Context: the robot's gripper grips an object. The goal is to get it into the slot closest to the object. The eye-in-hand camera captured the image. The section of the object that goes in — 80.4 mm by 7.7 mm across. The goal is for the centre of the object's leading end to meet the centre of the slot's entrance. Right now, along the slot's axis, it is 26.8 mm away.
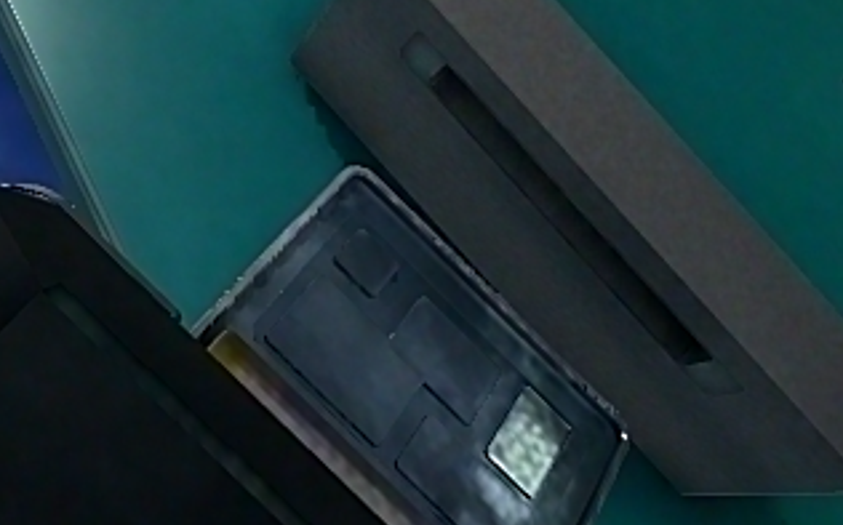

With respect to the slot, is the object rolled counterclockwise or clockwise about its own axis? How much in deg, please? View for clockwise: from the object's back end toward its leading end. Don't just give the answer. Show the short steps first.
Across its leading end, its midline runs from (355, 170) to (619, 430)
Matched to the slot, that would run from (356, 169) to (618, 431)
So it's rolled about 1° counterclockwise
=> counterclockwise, 1°

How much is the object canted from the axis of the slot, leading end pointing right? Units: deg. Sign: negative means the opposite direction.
-7

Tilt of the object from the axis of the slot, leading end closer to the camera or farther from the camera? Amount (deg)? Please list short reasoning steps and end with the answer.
If it were straight, the object would be seen about 65° from end-on
It's seen about 46° from end-on
Its back end leans 65 - 46 = 19° closer to the camera, so its leading end points farther from the camera
=> farther, 19°

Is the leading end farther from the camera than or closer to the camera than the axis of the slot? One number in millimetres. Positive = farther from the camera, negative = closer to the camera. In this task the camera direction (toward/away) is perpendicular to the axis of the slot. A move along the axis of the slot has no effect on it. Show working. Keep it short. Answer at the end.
Leading end at (488, 300), slot at (566, 217)
Gap along the axis ≈ 26.8 mm
Pushed straight in, it lands at (567, 219)
Its miss has a component of 0.7 px farther from the camera
Scale that way ≈ 2.46 px/mm
Offset = 0.7 / 2.46 = 0.3 mm
=> 0.3
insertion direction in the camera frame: [0.70, -0.63, 0.35]
